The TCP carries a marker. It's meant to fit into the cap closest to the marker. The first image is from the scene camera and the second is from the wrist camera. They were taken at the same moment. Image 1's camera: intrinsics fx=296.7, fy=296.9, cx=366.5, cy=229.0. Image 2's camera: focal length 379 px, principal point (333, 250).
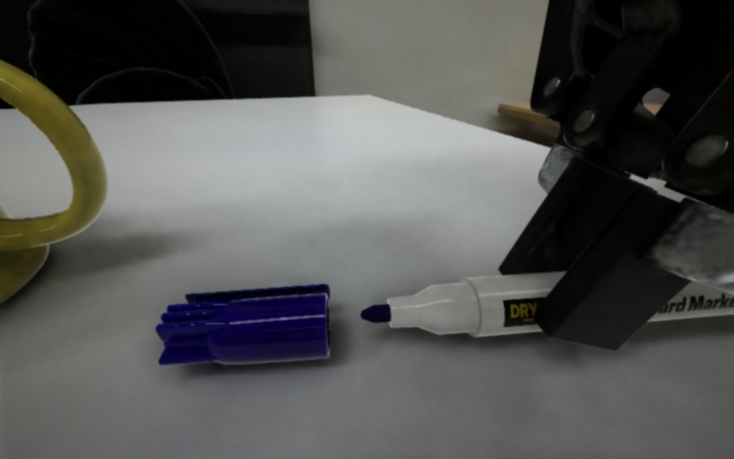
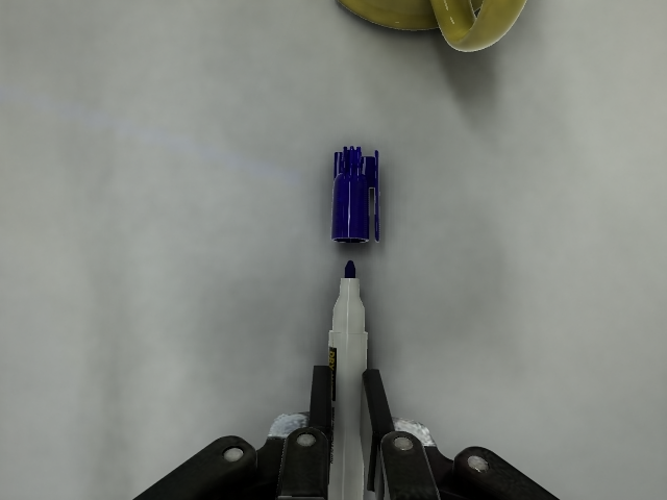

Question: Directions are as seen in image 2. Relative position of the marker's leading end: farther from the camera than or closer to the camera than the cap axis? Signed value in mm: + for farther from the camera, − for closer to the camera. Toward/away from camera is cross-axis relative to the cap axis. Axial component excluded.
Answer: -2
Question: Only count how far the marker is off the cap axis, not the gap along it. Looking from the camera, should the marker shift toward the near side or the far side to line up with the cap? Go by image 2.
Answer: Far side
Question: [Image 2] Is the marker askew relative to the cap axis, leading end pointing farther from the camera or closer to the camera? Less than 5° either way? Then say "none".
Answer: none
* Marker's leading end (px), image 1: (360, 315)
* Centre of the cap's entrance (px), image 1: (327, 324)
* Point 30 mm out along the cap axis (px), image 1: (442, 316)
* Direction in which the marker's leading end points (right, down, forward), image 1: [-1.00, 0.05, -0.08]
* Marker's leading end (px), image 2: (350, 259)
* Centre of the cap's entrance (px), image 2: (349, 240)
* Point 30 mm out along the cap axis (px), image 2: (347, 313)
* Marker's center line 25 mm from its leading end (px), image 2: (348, 322)
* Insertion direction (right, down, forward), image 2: [0.03, -0.99, 0.11]
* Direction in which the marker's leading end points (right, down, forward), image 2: [0.04, -0.99, 0.12]
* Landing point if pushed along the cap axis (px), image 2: (351, 239)
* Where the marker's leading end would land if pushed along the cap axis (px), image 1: (327, 317)
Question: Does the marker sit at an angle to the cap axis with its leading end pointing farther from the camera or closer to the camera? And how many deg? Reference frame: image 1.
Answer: 0.8° farther
